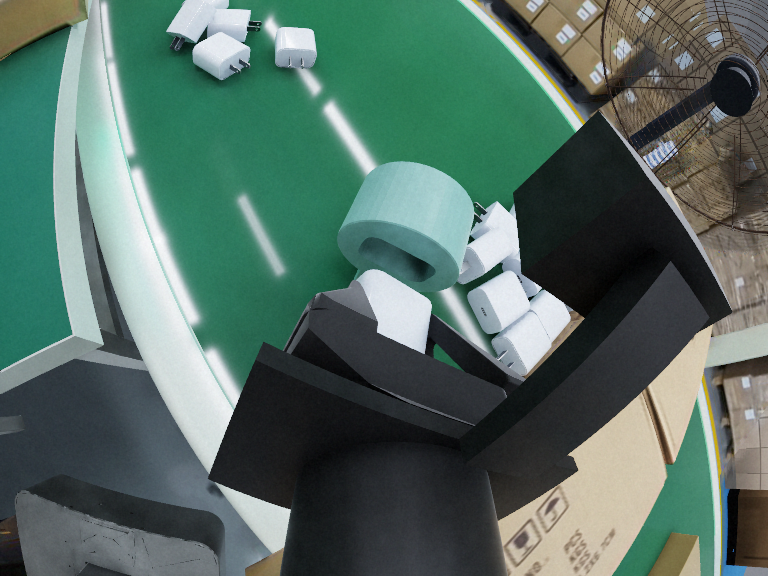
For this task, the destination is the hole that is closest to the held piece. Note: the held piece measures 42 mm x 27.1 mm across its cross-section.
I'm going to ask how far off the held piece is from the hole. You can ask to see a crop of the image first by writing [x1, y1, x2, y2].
[320, 180, 510, 370]
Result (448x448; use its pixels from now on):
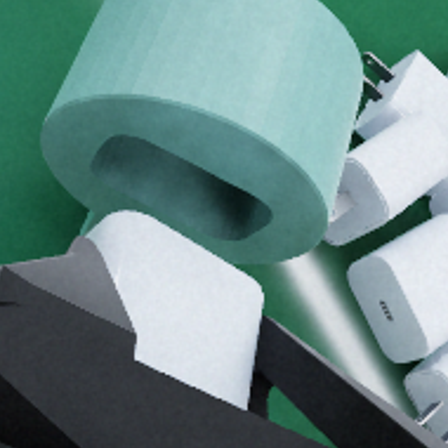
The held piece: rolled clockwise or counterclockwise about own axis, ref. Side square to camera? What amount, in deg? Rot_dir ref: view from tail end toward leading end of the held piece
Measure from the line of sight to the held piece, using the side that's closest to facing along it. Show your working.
Across its leading end, its midline runs from (90, 227) to (241, 316)
Square to the camera, that would run from (79, 251) to (259, 295)
So it's rolled about 26° clockwise
So: clockwise, 26 degrees
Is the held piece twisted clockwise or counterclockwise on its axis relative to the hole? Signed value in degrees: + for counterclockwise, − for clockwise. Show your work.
Across its leading end, its midline runs from (90, 227) to (241, 316)
Matched to the hole, that would run from (85, 233) to (248, 311)
So it's rolled about 7° clockwise
So: -7
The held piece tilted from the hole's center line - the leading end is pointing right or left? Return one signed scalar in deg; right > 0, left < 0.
-5
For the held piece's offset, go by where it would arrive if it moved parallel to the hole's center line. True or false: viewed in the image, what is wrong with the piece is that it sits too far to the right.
True
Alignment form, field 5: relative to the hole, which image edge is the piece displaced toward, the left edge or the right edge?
Right edge
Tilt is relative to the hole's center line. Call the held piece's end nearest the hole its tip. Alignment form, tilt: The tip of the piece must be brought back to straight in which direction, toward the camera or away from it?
The tip must be brought back 16° toward the camera.
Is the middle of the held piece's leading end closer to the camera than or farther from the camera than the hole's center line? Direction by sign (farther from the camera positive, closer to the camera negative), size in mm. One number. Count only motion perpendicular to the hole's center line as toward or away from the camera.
-2.0
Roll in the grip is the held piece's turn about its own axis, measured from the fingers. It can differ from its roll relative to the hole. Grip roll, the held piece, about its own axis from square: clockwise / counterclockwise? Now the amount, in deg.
clockwise, 5 degrees
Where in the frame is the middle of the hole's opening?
(179, 191)
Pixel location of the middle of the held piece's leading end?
(169, 273)
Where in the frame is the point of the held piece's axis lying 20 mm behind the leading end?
(151, 346)
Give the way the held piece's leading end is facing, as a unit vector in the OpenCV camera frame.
[0.20, -0.75, 0.63]
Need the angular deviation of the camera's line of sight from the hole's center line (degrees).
63 degrees
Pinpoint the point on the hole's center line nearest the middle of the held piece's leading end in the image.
(150, 270)
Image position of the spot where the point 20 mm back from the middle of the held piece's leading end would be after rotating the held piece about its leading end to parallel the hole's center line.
(140, 354)
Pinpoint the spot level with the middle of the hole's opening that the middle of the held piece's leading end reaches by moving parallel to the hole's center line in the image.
(197, 193)
